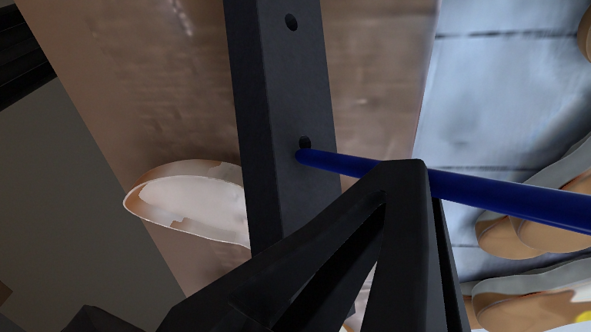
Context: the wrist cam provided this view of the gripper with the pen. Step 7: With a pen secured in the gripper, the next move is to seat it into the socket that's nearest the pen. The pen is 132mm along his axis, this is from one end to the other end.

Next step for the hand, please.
Swing the pen's tail end 11 deg up in the image and 13 deg away from the camera, pivoting on its leading end. Move the pen 5 mm up in the image and 8 mm away from the camera. Then guide it straight in.
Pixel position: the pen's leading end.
(300, 155)
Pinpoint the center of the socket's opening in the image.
(305, 143)
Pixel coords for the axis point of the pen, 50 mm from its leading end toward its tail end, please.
(380, 172)
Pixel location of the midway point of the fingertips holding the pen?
(409, 171)
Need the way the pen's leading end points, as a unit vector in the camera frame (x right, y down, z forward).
[-0.54, -0.14, 0.83]
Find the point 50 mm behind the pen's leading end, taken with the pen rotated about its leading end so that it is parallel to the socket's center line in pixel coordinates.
(397, 140)
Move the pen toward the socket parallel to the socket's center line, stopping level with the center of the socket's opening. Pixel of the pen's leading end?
(295, 156)
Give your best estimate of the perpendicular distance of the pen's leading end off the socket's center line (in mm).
10 mm
